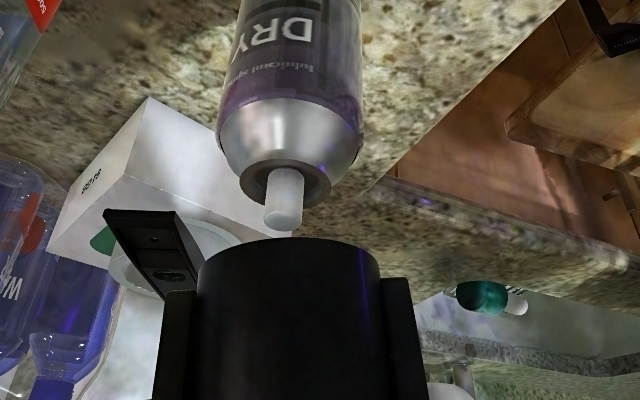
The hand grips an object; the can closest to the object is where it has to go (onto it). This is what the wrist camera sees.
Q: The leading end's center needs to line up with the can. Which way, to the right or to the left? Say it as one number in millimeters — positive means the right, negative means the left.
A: -3.7
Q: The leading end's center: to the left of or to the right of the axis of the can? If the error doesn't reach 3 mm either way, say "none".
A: Right
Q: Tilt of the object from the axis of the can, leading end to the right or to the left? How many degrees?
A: 5 degrees left
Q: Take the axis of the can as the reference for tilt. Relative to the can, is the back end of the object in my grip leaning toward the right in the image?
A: Yes
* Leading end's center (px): (290, 276)
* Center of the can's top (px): (282, 224)
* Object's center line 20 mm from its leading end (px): (292, 347)
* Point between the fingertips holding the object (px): (290, 288)
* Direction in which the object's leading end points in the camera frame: [-0.06, -0.85, 0.52]
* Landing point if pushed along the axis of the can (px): (294, 224)
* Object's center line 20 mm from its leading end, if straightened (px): (284, 347)
